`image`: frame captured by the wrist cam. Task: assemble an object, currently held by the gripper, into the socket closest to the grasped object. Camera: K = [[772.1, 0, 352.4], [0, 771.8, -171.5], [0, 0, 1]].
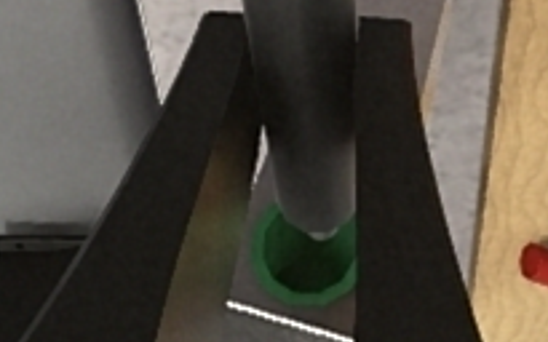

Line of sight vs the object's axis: 25 degrees
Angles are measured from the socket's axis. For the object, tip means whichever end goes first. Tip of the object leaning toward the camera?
No
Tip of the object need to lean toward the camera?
Yes
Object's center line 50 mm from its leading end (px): x=305, y=49
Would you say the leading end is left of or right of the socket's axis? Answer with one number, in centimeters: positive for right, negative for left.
0.23
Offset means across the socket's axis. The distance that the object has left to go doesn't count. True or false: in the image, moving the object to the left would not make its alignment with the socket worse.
True
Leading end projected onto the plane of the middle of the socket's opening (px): x=321, y=248
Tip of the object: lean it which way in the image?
Left
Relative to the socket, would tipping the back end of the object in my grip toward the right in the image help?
Yes
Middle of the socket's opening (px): x=309, y=245
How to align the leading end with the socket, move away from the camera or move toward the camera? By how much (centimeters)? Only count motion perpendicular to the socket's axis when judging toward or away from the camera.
Away, 0.06 cm
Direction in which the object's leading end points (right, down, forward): [0.02, 0.79, 0.62]
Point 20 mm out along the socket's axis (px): x=309, y=178
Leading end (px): x=322, y=222
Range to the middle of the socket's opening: 16.0 cm
